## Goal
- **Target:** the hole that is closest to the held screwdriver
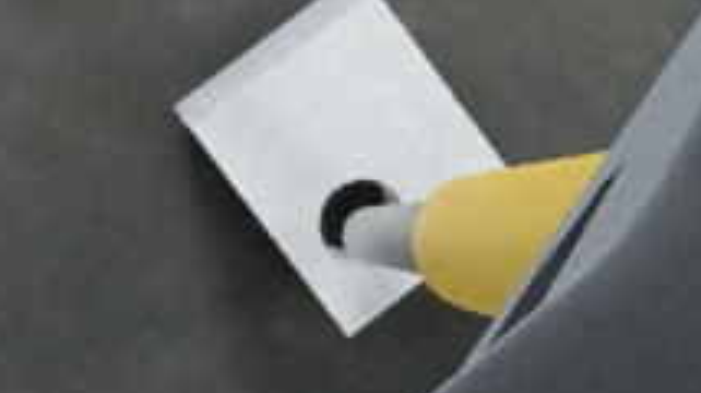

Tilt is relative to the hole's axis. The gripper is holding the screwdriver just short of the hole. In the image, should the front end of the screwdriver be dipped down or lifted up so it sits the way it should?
up

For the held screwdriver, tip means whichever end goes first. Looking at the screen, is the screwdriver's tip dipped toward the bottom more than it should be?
Yes

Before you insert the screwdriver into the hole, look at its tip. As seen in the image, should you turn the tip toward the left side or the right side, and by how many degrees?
The left side, 3 degrees

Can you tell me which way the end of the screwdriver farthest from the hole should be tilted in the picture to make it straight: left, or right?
Right

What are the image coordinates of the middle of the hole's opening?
[363, 223]

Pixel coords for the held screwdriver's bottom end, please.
[370, 235]

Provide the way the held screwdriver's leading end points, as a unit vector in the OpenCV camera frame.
[-0.10, 0.08, 0.99]

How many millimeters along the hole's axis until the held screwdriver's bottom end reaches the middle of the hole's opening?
Hard to tell from nearly end-on: about 0 to 27 mm. A side view would settle it.

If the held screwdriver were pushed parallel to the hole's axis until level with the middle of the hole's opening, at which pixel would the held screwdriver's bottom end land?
[361, 227]

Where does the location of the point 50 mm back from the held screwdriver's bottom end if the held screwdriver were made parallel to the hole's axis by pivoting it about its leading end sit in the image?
[440, 299]
